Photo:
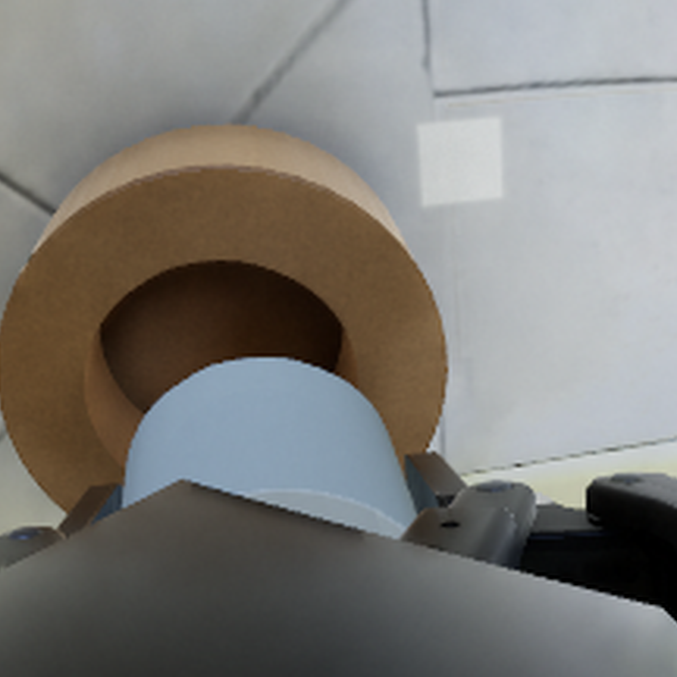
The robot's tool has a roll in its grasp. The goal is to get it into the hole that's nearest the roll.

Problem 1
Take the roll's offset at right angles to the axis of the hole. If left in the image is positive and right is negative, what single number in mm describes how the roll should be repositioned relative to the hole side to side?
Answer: +7.7 mm
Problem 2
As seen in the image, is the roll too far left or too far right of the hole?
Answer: Too far right
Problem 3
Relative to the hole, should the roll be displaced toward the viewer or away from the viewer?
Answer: Toward the viewer
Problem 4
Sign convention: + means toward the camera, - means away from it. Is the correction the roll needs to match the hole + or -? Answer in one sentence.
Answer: The correction is +.
